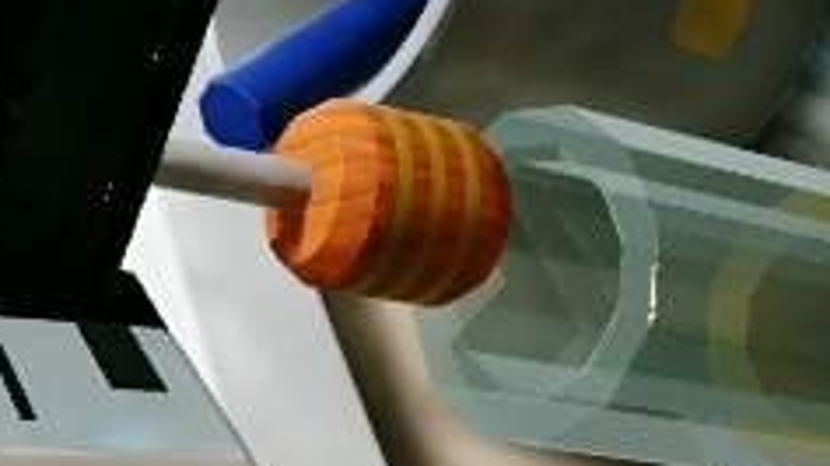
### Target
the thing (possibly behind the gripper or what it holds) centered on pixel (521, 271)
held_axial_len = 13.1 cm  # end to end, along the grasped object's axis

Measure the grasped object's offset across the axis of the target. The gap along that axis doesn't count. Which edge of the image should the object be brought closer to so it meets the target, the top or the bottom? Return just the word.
bottom
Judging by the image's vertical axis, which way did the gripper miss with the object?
Up
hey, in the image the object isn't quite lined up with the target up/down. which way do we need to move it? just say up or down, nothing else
down
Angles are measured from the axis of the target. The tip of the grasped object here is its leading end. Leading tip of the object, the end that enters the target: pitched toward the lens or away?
Toward the lens
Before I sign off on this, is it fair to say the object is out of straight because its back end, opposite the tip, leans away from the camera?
Yes
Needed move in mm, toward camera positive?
5.6 mm
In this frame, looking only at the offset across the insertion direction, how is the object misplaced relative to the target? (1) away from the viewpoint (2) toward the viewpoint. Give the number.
1
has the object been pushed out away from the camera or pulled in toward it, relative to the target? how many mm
pushed out away from the camera, 5.6 mm
